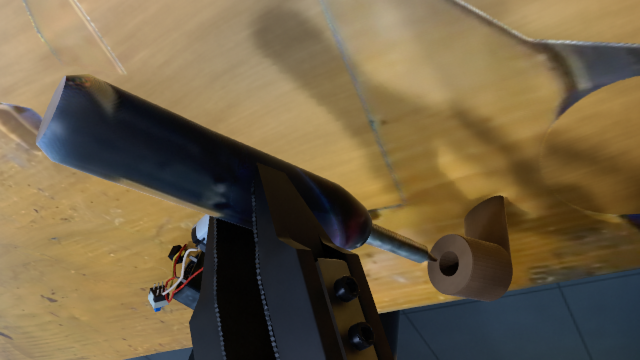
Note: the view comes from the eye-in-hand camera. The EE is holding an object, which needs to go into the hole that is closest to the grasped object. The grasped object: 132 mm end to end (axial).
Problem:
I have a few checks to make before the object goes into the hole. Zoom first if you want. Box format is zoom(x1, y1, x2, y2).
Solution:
zoom(370, 190, 480, 300)
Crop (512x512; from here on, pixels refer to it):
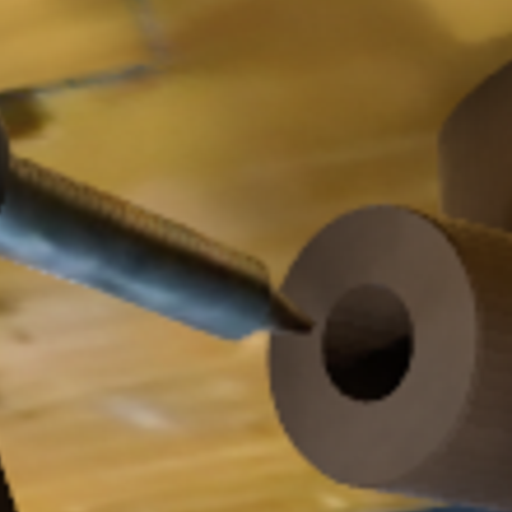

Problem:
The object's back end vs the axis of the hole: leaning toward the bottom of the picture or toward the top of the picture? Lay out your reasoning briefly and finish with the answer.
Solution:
Leading end at [310, 327]
30 mm back along its center line: [40, 220]
If it were straight, that would be at [6, 262]
The difference has a component of 47.6 px toward the top of the picture
At about 14.22 px/mm, that's 47.6 / 14.22 = 3.3 mm
Its back end leans asin(3.3 / 30) = 6° that way, so its leading end points toward the bottom of the picture
Final answer: up

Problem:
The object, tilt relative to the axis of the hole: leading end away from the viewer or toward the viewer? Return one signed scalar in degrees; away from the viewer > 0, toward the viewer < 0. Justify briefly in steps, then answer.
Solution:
If it were straight, the object would be seen about 46° from end-on
It's seen about 41° from end-on
Its back end leans 46 - 41 = 5° toward the viewer, so its leading end points away from the viewer
Final answer: +5

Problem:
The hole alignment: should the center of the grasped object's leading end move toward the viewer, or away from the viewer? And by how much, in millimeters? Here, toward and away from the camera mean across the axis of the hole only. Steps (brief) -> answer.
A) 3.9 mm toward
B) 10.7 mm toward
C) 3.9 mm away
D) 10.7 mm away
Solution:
Leading end at [310, 327], hole at [367, 343]
Gap along the axis ≈ 2.2 mm
Pushed straight in, it lands at [331, 331]
Its miss has a component of 37.4 px away from the viewer
Scale that way ≈ 9.57 px/mm
Offset = 37.4 / 9.57 = 3.9 mm
Final answer: A
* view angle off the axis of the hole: 44 degrees
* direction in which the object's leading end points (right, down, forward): [0.76, 0.34, 0.55]
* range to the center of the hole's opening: 18.9 cm
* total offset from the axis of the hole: 3.9 mm
